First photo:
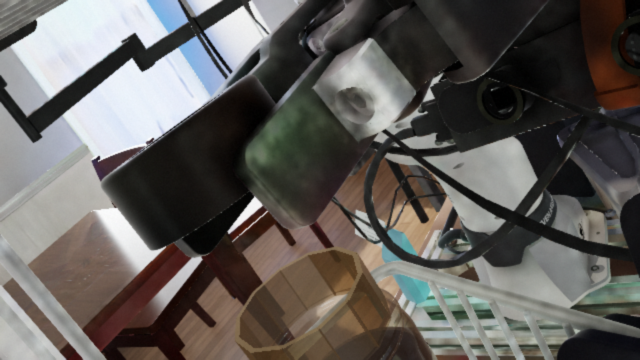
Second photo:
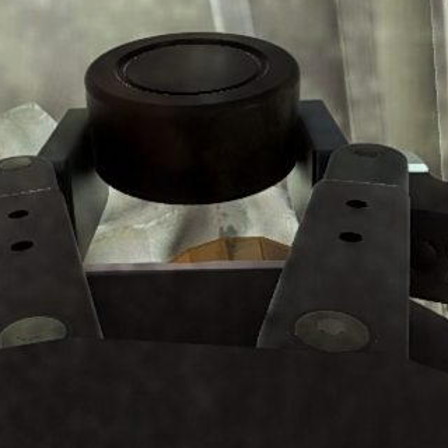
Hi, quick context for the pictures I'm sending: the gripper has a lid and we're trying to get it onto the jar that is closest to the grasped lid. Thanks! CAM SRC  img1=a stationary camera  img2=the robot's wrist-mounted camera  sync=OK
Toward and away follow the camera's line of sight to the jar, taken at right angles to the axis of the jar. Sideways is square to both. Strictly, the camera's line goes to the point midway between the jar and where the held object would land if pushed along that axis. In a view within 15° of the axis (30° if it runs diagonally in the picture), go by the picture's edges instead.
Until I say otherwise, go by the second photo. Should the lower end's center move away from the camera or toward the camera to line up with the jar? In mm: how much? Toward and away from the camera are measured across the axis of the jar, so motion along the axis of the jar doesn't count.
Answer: 0.0 mm
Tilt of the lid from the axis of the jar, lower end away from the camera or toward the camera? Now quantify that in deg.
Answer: away, 4.0 degrees
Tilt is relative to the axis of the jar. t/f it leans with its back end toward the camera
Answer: true
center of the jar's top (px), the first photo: (297,295)
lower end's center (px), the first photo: (225,192)
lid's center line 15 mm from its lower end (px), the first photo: (187,141)
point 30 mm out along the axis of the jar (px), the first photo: (235,206)
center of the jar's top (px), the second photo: (225,280)
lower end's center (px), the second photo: (195,150)
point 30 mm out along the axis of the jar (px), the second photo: (199,168)
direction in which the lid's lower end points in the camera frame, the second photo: [0.04, 0.88, 0.48]
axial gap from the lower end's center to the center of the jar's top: 34.3 mm
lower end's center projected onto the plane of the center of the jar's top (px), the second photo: (225,280)
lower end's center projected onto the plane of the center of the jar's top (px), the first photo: (297,295)
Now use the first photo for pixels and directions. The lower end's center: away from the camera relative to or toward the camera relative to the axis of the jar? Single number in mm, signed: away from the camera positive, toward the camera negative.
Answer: 0.0
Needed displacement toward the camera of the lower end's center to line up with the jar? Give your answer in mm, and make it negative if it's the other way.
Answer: 0.0
